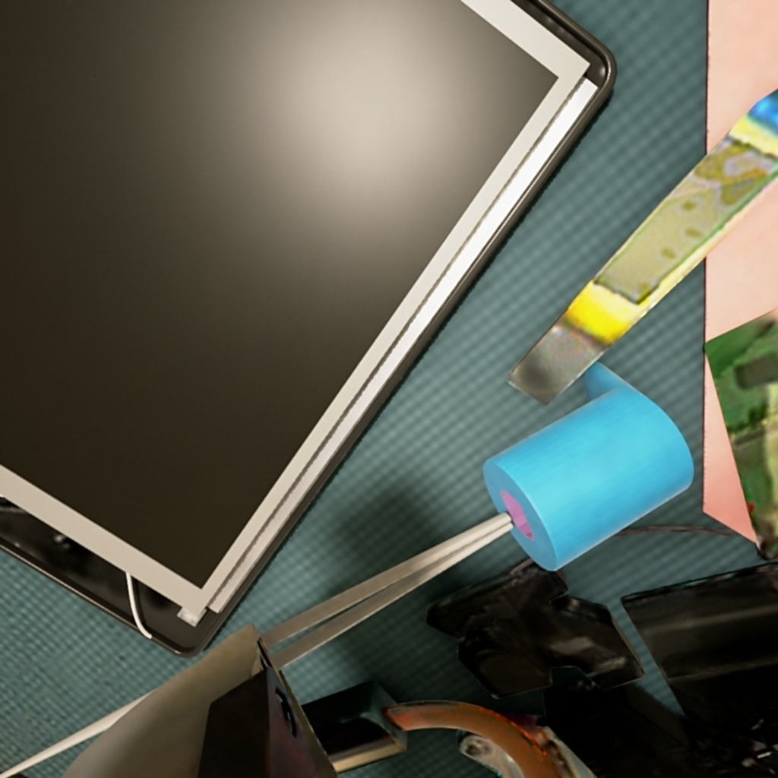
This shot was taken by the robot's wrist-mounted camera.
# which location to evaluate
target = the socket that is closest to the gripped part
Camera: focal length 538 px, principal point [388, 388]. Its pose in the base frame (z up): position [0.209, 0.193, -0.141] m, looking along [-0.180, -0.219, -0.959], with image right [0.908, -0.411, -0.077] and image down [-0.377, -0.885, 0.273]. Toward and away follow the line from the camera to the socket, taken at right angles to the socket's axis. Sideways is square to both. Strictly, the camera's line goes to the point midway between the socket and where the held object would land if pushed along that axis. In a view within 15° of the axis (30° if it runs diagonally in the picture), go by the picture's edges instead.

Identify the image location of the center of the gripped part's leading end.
[508, 519]
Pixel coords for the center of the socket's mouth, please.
[517, 515]
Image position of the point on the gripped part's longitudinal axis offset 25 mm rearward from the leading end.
[409, 575]
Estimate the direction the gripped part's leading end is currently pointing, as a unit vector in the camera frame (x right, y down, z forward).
[0.89, -0.43, 0.18]
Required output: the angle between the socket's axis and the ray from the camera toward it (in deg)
74°
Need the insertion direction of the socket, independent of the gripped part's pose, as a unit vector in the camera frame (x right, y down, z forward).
[0.87, -0.45, 0.18]
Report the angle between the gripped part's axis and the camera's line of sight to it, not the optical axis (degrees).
75°
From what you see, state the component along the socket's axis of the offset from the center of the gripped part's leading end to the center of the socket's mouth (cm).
0.35 cm
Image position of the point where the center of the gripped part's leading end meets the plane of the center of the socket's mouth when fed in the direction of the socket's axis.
[522, 512]
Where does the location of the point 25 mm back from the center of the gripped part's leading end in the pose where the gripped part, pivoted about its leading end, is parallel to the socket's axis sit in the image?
[410, 577]
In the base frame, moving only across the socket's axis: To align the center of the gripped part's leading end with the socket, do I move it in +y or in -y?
-y
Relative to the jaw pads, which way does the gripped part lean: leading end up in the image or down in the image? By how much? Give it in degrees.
Down, 2°
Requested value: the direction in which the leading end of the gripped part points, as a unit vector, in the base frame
[0.93, -0.02, -0.36]
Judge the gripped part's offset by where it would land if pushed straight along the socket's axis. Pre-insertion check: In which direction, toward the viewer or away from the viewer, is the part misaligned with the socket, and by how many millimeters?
Toward the viewer, 4.8 mm
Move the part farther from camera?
Yes
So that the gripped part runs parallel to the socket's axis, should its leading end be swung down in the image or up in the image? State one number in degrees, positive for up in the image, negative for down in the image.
1
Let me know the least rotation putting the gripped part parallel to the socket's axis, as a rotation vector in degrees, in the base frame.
[0, 0, 1]
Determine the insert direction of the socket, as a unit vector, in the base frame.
[0.93, 0.00, -0.36]
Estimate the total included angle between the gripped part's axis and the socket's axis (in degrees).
1°
